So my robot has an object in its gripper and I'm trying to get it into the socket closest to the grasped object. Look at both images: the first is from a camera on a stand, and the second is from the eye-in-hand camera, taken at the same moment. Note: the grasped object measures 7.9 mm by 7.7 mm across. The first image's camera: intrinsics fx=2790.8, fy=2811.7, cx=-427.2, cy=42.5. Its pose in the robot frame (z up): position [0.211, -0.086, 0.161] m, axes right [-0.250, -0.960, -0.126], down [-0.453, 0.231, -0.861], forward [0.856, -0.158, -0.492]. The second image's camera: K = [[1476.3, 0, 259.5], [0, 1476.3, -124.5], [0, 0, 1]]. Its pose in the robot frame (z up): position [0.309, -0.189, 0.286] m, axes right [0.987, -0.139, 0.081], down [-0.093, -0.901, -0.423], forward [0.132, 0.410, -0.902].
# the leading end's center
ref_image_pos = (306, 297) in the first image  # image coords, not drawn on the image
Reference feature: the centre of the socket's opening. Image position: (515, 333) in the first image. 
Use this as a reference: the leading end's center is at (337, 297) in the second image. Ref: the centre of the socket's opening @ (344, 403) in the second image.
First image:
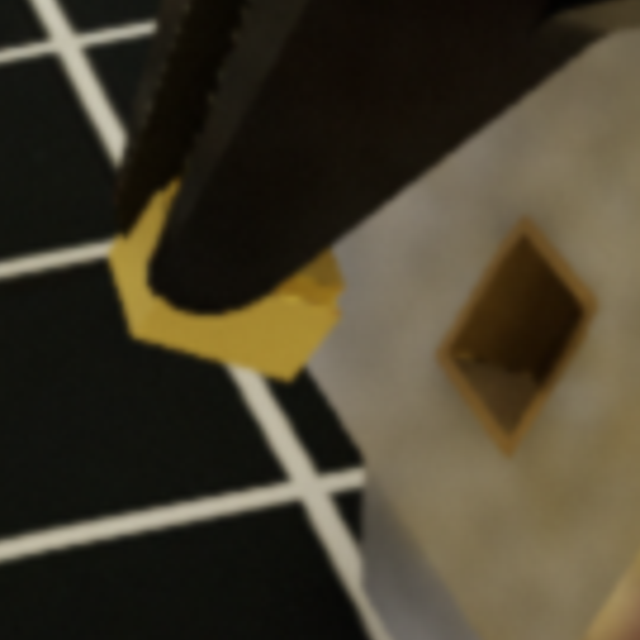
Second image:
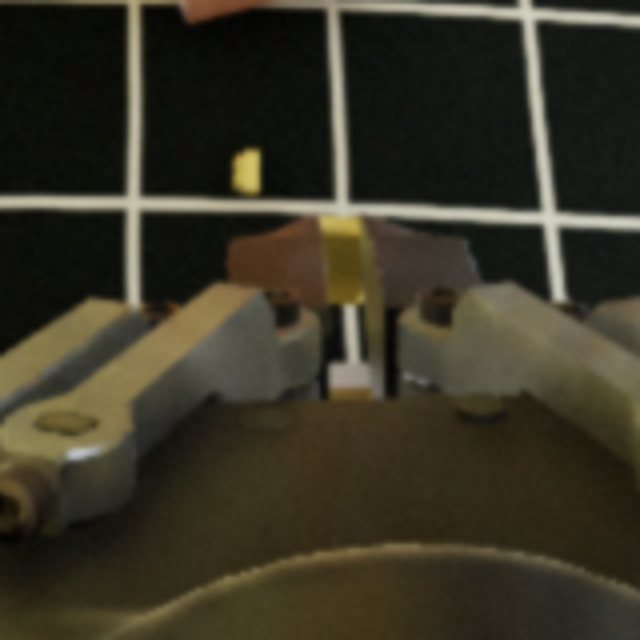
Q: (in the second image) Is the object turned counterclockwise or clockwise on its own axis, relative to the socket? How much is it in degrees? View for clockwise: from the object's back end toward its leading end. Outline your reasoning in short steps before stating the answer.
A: Across its leading end, its midline runs from (312, 296) to (362, 299)
Matched to the socket, that would run from (312, 297) to (361, 297)
So it's rolled about 11° clockwise
Answer: 11° clockwise
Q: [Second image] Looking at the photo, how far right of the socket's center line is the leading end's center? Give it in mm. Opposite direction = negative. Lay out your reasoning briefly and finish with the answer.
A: Leading end at (337, 297), socket at (344, 403)
Gap along the axis ≈ 16.4 mm
Pushed straight in, it lands at (334, 400)
Its miss has a component of 10.6 px left
Scale that way ≈ 6.45 px/mm
Offset = 10.6 / 6.45 = 1.6 mm
Answer: -1.6
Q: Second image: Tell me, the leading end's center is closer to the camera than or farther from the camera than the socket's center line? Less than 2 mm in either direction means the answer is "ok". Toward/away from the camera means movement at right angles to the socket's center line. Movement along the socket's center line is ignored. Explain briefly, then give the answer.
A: The second image: leading end at (337, 297), socket at (344, 403)
The first image: leading end at (306, 297), socket at (515, 333)
Let g be the gap along the axis, d the offset away from the second image's camera, and s the offset to the right in the second image
s ≈ -1.6 mm
In the second image it looks 15.3 mm out along the axis: 0.92 g + 0.4 d = 15.3
In the first image it looks 1.5 mm across the axis (down is positive): 0.83 d - 0.55 s = 1.5
Solving: g = 16.3 mm, d = 0.7 mm
Answer: ok
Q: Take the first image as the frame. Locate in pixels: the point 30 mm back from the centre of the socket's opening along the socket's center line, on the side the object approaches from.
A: (121, 219)
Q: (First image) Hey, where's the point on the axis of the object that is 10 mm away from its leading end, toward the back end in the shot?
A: (172, 258)
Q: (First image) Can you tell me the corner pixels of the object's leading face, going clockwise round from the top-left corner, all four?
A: (323, 213), (356, 297), (289, 382), (259, 298)
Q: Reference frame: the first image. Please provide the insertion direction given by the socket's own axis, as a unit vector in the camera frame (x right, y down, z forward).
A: [0.92, 0.27, 0.28]
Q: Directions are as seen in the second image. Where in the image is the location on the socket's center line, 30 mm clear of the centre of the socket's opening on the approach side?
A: (350, 213)
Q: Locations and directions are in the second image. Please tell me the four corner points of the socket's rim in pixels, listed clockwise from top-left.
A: (308, 389), (371, 389), (382, 416), (316, 417)
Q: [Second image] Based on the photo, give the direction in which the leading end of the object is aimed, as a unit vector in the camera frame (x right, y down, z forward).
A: [-0.03, 1.00, 0.07]
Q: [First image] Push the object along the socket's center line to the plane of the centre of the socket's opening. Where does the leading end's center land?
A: (517, 358)
